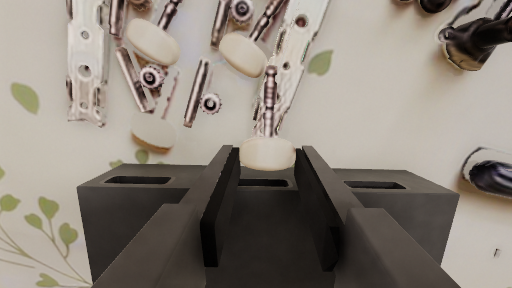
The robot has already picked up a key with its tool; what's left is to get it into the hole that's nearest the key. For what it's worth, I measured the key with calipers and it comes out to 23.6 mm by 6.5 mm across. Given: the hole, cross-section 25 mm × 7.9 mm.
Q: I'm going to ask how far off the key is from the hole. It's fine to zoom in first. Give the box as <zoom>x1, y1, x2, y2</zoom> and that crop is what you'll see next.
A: <zoom>160, 50, 340, 230</zoom>
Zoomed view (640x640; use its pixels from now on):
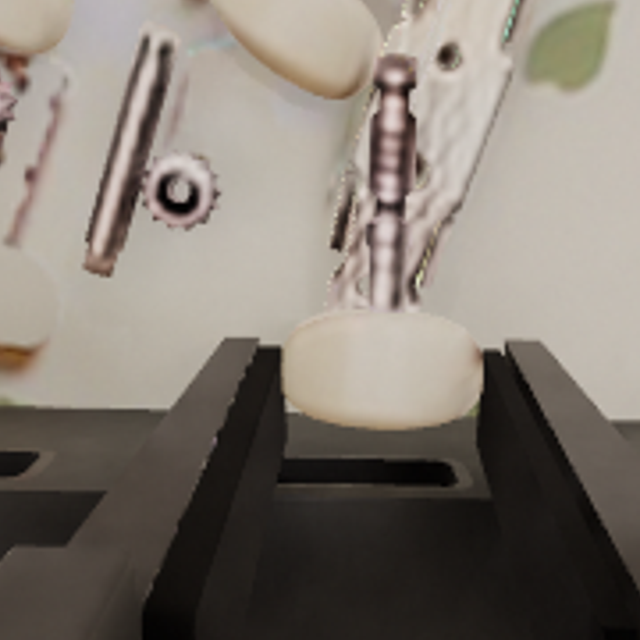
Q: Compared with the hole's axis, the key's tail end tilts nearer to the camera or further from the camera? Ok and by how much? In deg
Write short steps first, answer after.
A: If it were straight, the key would be seen about 70° from end-on
It's seen about 76° from end-on
Its tail end leans 76 - 70 = 6° further from the camera, so its leading end points nearer to the camera
Answer: further, 6 deg
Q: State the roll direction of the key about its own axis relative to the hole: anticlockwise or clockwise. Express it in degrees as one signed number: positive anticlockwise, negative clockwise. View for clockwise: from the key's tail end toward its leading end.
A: -3
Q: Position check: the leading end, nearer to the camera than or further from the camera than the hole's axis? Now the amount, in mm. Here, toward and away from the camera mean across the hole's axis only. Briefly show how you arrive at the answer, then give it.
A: Leading end at (379, 425), hole at (352, 471)
Gap along the axis ≈ 6.1 mm
Pushed straight in, it lands at (376, 473)
Its miss has a component of 1.4 px nearer to the camera
Scale that way ≈ 3.34 px/mm
Offset = 1.4 / 3.34 = 0.4 mm
Answer: nearer, 0.4 mm
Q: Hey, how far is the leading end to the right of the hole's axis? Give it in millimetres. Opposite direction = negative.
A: 3.0
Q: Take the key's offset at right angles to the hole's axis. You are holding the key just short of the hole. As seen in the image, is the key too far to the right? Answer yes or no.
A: Yes
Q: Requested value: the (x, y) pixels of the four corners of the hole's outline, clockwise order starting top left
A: (251, 456), (449, 460), (461, 487), (244, 482)
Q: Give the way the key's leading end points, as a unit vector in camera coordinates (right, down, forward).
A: [-0.03, 0.99, 0.12]
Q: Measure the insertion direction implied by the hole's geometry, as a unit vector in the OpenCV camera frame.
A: [-0.03, 0.98, 0.21]
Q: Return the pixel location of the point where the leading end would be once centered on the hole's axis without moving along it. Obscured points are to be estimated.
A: (354, 423)
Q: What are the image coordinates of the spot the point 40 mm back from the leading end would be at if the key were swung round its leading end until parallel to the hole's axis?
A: (396, 67)
